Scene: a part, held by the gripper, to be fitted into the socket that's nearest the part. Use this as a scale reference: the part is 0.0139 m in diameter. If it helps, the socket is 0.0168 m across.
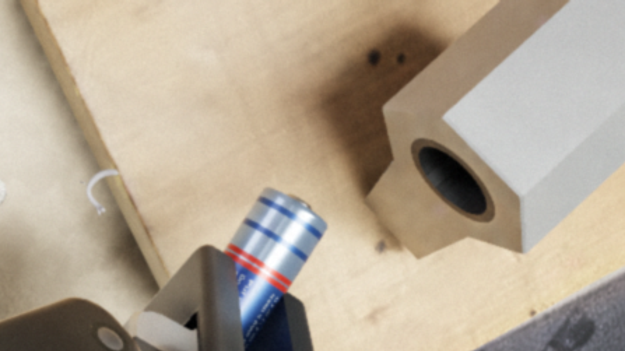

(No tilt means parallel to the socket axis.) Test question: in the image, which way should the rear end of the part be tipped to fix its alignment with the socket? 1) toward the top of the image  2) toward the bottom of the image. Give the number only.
1

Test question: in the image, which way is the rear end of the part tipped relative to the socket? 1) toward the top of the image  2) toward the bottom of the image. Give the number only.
2

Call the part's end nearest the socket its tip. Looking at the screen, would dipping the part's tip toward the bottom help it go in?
Yes

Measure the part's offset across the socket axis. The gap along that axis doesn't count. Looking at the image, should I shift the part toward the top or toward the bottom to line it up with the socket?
Shift it toward the bottom of the image.

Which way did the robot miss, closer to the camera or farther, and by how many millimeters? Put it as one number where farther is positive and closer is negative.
-5 mm

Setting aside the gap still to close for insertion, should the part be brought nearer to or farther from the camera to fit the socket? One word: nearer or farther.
farther

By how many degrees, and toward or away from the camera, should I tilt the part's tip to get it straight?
8.2 degrees, away from the camera.
